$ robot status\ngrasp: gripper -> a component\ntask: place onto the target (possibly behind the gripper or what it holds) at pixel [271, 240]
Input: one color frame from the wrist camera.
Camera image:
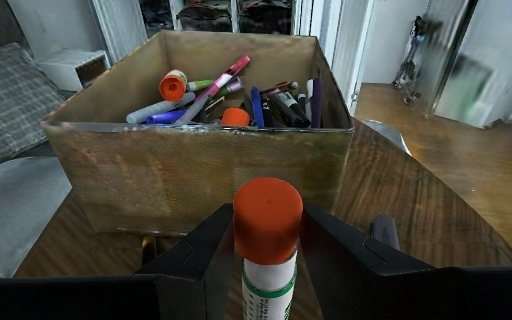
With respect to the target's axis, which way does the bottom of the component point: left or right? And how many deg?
left, 1°
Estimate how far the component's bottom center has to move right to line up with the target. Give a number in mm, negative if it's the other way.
2
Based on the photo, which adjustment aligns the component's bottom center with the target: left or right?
right
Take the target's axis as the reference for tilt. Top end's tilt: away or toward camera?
toward
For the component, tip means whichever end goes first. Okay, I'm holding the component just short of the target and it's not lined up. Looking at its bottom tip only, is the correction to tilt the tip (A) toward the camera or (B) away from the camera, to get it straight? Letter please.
A
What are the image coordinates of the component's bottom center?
(265, 236)
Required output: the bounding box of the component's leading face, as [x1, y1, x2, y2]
[234, 211, 296, 265]
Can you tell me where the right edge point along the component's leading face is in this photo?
(296, 239)
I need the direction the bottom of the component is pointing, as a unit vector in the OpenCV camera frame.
[-0.02, 0.75, 0.67]
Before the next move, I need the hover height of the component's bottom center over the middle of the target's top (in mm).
3 mm
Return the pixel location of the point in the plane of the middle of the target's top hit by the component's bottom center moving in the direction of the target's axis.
(265, 240)
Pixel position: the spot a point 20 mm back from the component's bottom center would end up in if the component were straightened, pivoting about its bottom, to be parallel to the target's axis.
(267, 203)
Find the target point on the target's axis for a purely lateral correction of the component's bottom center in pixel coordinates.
(271, 236)
